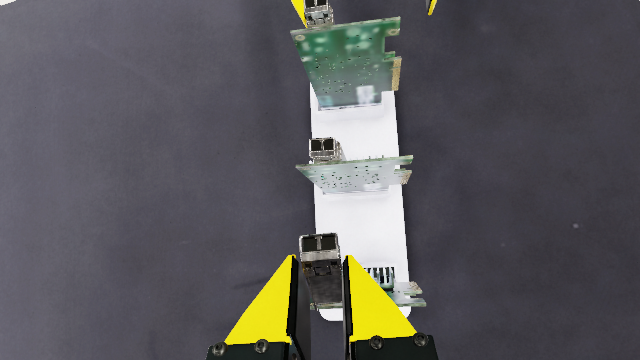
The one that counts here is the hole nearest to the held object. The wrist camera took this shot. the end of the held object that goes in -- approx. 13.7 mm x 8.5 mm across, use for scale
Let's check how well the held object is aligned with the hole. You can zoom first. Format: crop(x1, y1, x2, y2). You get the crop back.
crop(270, 190, 440, 360)
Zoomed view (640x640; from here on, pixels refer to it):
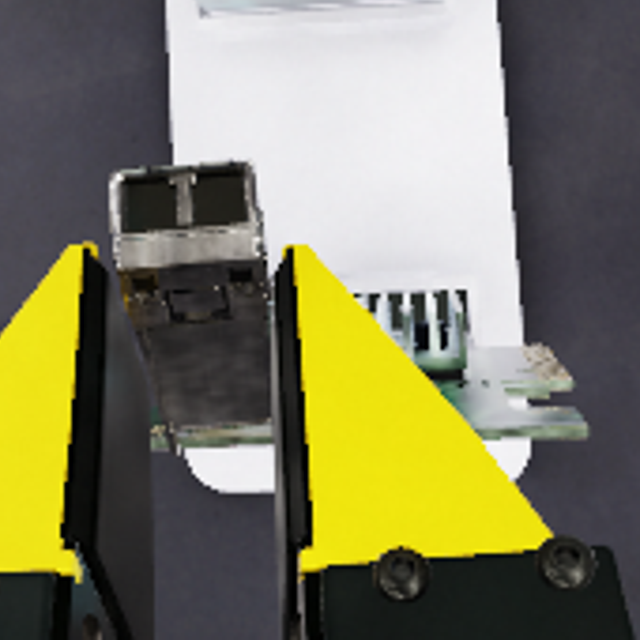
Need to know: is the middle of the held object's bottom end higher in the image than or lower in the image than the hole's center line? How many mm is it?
lower, 0.2 mm
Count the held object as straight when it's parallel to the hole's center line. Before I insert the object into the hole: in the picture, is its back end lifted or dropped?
Lifted
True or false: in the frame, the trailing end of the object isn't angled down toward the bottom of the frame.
True
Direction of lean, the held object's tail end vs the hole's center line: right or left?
right
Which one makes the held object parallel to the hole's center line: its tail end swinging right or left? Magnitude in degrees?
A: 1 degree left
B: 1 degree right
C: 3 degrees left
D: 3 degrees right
C
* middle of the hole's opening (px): (241,398)
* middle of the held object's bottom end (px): (224,421)
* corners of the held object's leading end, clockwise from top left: (167,392), (277,383), (283,451), (171,460)
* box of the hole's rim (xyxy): [188, 359, 295, 437]
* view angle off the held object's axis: 20 degrees
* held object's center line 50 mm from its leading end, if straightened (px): (153,511)
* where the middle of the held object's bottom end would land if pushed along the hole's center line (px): (242,400)
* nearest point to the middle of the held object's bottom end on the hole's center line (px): (223,419)
